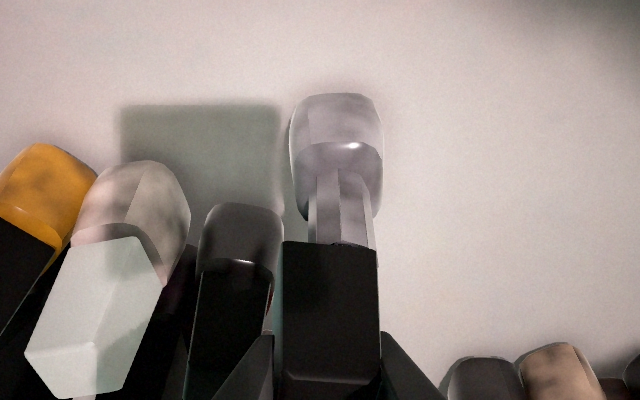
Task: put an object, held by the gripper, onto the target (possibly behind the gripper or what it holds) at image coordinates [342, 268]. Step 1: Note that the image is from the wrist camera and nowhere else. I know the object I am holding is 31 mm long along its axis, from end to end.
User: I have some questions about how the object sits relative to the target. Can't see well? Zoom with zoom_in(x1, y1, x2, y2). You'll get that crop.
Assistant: zoom_in(220, 170, 450, 400)
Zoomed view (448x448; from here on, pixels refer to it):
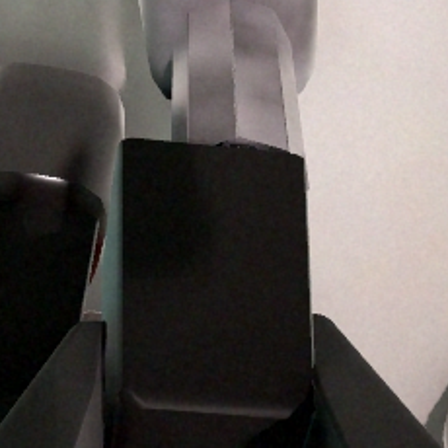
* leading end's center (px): (200, 216)
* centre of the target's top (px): (239, 191)
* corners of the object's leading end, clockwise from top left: (118, 135), (308, 155), (275, 289), (101, 273)
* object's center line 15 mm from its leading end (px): (202, 323)
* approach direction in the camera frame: [0.00, -0.57, 0.82]
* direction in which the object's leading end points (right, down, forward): [-0.01, -0.57, 0.82]

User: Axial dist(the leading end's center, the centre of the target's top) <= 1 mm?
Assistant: no
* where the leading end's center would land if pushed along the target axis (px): (200, 191)

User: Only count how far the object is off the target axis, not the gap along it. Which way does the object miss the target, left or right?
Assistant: left

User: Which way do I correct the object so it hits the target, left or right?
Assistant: right

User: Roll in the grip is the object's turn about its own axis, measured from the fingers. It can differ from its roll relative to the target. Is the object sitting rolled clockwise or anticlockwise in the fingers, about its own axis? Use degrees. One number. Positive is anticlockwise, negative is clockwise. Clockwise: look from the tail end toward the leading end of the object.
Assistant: -9

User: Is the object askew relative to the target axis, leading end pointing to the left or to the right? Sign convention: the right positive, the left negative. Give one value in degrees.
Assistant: 0
